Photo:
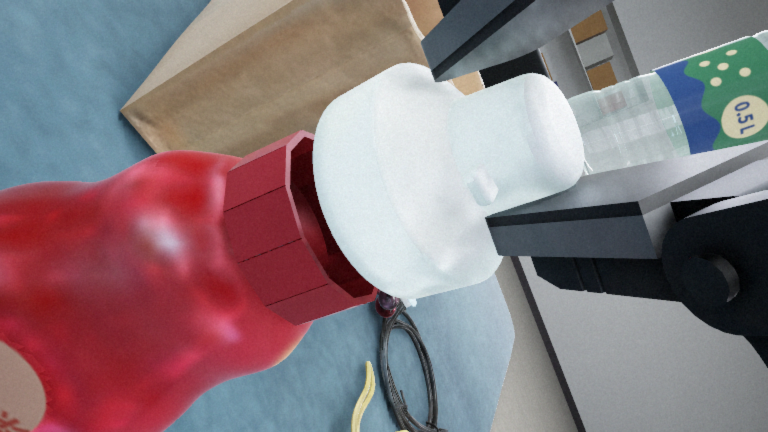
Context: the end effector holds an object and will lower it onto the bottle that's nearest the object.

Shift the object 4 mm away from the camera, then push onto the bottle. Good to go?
Not yet. That move goes the wrong way. Swing the object's rear end 16.4 deg away from the camera, pivoting on its leading end. Move the object 4 mm towards the camera. Then push it straight on.
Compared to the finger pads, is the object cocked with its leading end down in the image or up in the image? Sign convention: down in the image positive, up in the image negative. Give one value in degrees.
1.3
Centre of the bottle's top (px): (339, 215)
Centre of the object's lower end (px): (389, 193)
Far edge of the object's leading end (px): (438, 174)
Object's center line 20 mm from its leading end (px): (477, 158)
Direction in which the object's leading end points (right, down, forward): [-0.76, 0.28, 0.58]
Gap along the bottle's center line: 10 mm
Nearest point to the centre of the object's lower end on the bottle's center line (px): (384, 198)
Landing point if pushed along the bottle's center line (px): (345, 211)
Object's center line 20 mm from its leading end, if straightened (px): (485, 155)
